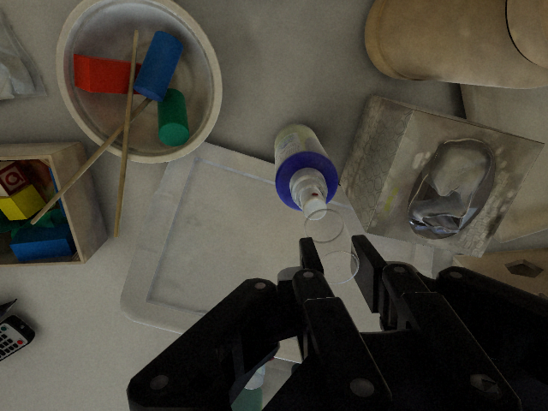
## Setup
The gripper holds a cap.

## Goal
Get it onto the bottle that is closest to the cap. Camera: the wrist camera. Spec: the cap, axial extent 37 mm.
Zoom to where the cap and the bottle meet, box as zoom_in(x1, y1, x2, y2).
zoom_in(240, 160, 380, 300)
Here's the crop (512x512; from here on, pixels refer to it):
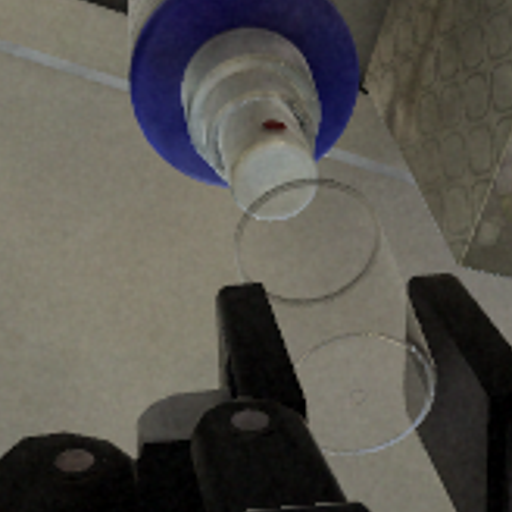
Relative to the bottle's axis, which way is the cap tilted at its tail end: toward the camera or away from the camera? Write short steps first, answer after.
Leading end at (307, 242)
30 mm back along its center line: (346, 363)
If it were straight, that would be at (339, 344)
The difference has a component of 20.8 px away from the camera
At about 6.44 px/mm, that's 20.8 / 6.44 = 3.2 mm
Its tail end leans asin(3.2 / 30) = 6° that way, so its leading end points toward the camera
Final answer: away
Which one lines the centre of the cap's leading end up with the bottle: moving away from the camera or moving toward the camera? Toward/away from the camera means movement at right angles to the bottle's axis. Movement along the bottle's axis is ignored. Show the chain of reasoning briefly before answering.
Leading end at (307, 242), bottle at (274, 181)
Gap along the axis ≈ 29.6 mm
Pushed straight on, it lands at (283, 168)
Its miss has a component of 10.4 px toward the camera
Scale that way ≈ 5.13 px/mm
Offset = 10.4 / 5.13 = 2.0 mm
Final answer: away
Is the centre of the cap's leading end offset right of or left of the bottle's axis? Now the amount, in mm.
right, 2.2 mm
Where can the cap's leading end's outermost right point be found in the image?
(379, 221)
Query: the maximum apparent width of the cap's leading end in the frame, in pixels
149 px
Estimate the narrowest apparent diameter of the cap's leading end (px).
123 px
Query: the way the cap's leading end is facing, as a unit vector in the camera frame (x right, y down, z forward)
[-0.04, -0.48, 0.88]
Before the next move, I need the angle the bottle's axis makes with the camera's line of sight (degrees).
25°
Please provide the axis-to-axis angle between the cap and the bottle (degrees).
6°
